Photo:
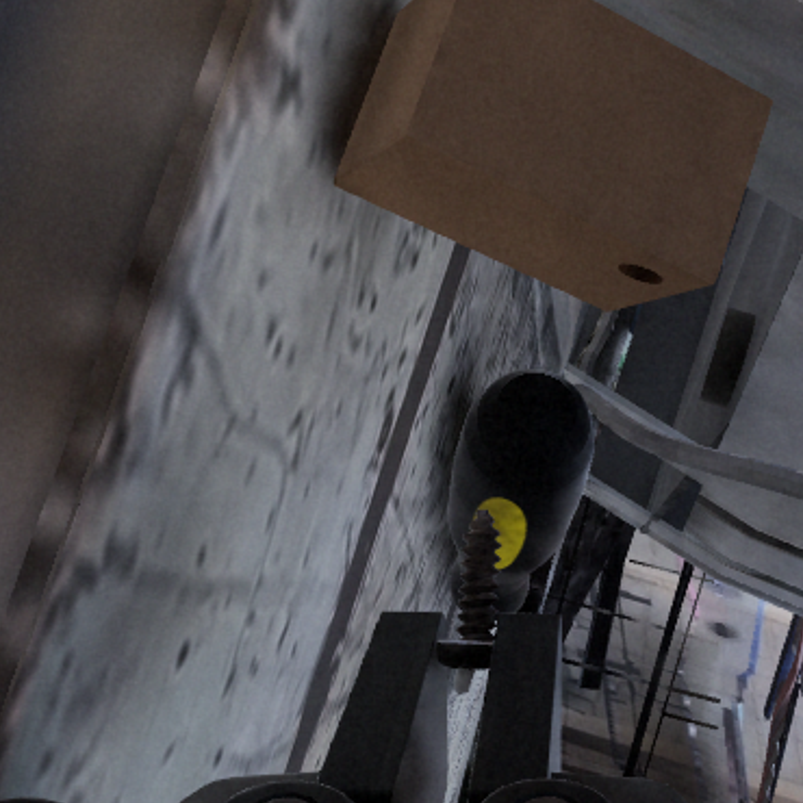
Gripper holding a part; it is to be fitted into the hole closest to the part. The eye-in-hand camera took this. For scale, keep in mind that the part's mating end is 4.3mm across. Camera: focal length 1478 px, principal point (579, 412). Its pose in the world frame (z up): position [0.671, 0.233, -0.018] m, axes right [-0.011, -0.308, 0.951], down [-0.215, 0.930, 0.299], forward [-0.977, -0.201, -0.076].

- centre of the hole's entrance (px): (640, 274)
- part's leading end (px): (482, 509)
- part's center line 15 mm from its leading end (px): (473, 651)
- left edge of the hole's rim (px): (617, 266)
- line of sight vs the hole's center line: 73 degrees
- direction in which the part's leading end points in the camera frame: [0.05, -0.98, 0.18]
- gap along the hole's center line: 29.8 mm
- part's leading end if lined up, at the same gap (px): (555, 531)
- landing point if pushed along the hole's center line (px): (569, 256)

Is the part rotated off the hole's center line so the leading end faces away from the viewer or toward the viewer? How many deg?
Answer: toward, 1 degree

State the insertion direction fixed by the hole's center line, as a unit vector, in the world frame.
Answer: [0.00, -1.00, 0.00]

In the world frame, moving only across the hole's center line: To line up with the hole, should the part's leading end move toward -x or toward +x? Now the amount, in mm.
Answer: +x, 1.6 mm

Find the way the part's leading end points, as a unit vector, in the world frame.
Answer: [0.04, -0.97, -0.26]

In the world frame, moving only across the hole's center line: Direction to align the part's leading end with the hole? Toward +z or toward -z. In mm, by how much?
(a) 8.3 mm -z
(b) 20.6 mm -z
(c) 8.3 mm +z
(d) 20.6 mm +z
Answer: c

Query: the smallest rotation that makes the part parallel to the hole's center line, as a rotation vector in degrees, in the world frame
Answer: [-15, 0, -2]

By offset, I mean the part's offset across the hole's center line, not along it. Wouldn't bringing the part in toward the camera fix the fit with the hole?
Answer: Yes

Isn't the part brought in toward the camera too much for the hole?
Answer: No
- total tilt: 15 degrees
